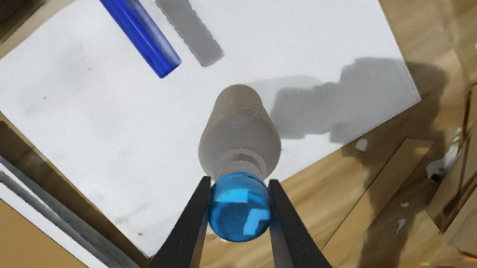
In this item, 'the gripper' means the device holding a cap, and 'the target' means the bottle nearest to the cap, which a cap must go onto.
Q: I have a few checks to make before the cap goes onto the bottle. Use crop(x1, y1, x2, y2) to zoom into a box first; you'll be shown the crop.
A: crop(180, 130, 280, 230)
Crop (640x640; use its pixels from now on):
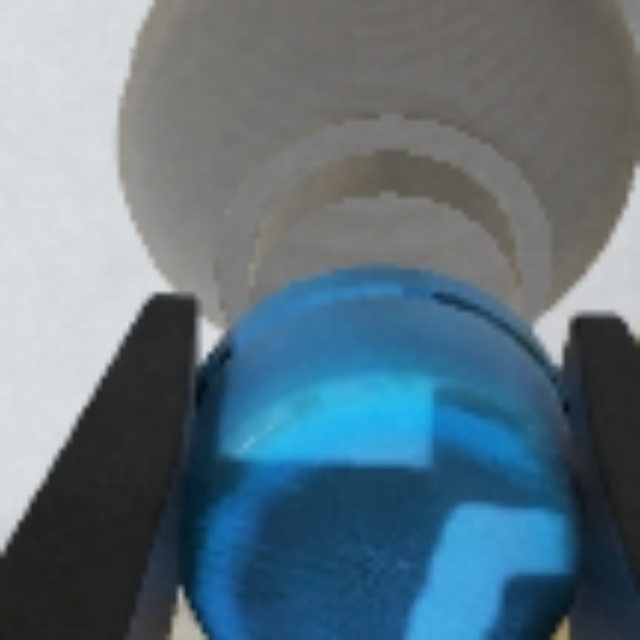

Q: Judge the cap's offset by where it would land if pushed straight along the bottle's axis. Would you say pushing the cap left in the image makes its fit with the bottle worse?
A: Yes

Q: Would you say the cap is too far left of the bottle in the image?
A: Yes

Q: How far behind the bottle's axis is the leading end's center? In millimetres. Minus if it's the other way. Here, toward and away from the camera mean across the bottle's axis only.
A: -3
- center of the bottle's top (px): [384, 319]
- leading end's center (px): [377, 439]
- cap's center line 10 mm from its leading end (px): [383, 512]
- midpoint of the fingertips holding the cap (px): [357, 338]
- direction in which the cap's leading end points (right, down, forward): [-0.04, -0.36, 0.93]
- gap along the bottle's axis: 24 mm
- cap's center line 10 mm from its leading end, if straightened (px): [383, 511]
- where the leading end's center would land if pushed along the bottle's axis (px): [365, 296]
